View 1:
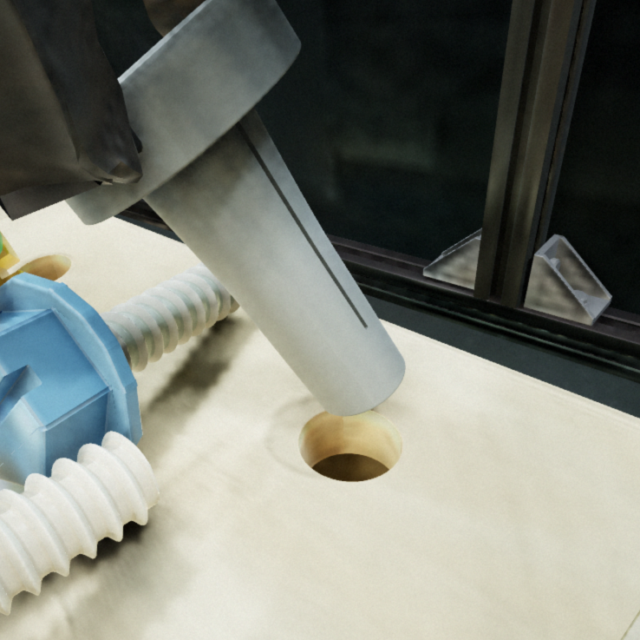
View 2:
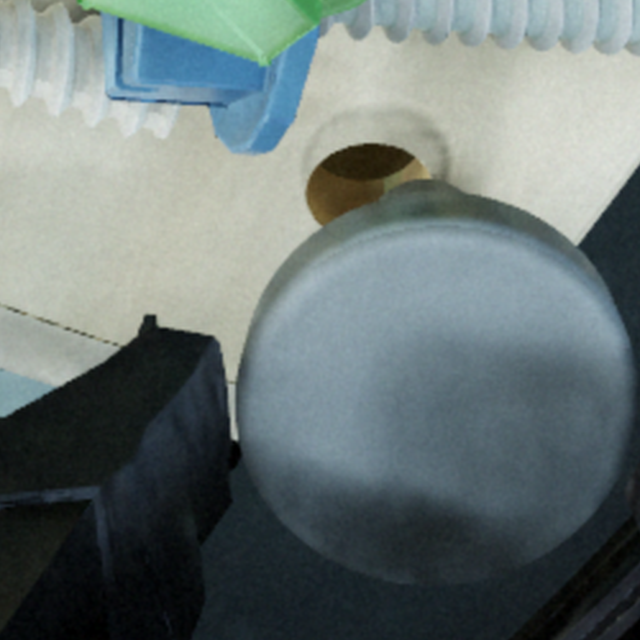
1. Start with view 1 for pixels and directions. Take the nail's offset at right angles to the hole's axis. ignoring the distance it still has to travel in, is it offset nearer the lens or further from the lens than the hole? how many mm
further from the lens, 5.9 mm

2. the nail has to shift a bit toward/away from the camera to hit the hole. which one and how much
toward, 5.9 mm

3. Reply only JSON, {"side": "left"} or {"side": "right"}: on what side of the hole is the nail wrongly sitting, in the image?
{"side": "right"}

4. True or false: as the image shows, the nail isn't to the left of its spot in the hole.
True

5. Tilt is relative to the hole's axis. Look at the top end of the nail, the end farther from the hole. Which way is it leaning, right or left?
Left

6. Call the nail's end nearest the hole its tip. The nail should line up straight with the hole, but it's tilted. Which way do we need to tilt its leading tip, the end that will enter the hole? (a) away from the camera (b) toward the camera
a
